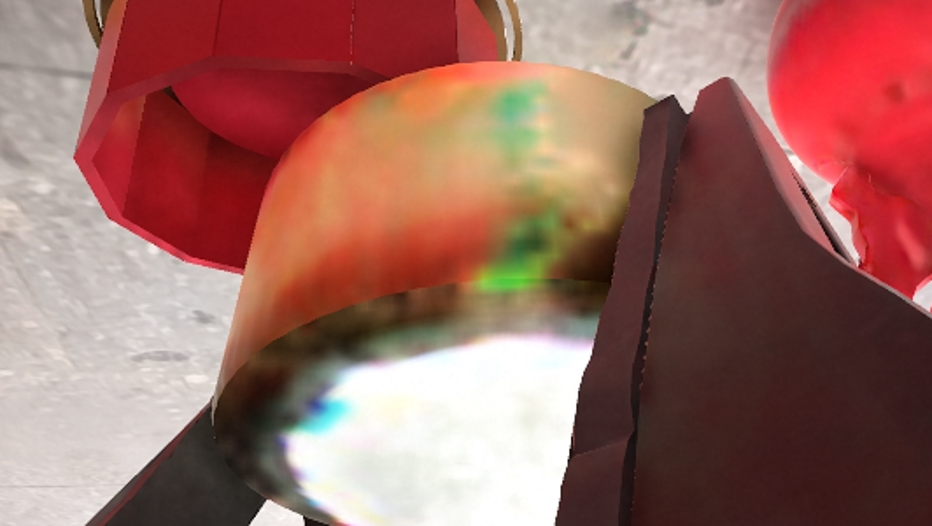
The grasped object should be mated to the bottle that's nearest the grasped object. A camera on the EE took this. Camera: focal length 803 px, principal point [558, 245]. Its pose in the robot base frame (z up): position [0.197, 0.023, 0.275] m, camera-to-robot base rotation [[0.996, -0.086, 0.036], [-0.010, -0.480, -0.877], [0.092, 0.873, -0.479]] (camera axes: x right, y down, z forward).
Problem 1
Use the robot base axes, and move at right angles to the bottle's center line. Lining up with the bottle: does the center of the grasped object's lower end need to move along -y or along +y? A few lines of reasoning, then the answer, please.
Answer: Move right ≈ -19.3 mm, along [0.98, -0.18, 0.00]
Move to the far side ≈ 0.9 mm, along [-0.18, -0.98, 0.00]
y: -19.3 × -0.18 + 0.9 × -0.98 = 2.6 mm
Final answer: +y
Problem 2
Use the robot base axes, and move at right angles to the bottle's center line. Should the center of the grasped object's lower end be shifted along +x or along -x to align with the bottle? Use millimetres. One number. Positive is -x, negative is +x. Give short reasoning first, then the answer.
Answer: Move right ≈ -19.3 mm, along [0.98, -0.18, 0.00]
Move to the far side ≈ 0.9 mm, along [-0.18, -0.98, 0.00]
x: -19.3 × 0.98 + 0.9 × -0.18 = -19.1 mm
Final answer: +19.1
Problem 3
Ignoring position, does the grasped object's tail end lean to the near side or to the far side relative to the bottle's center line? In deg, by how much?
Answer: 10° to the near side
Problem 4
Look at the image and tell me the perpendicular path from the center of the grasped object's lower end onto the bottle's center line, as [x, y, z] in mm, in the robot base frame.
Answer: [-19.2, 2.5, 0.0]
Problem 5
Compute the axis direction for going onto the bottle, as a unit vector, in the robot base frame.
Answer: [0.00, 0.00, -1.00]
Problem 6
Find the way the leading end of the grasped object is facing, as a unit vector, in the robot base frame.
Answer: [0.00, -0.18, -0.98]
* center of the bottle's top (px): [304, 194]
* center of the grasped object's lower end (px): [501, 241]
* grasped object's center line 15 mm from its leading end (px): [508, 371]
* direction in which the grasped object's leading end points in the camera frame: [-0.09, -0.77, 0.63]
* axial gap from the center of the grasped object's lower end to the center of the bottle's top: 5.8 mm
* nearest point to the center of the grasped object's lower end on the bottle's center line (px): [301, 245]
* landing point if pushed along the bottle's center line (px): [498, 192]
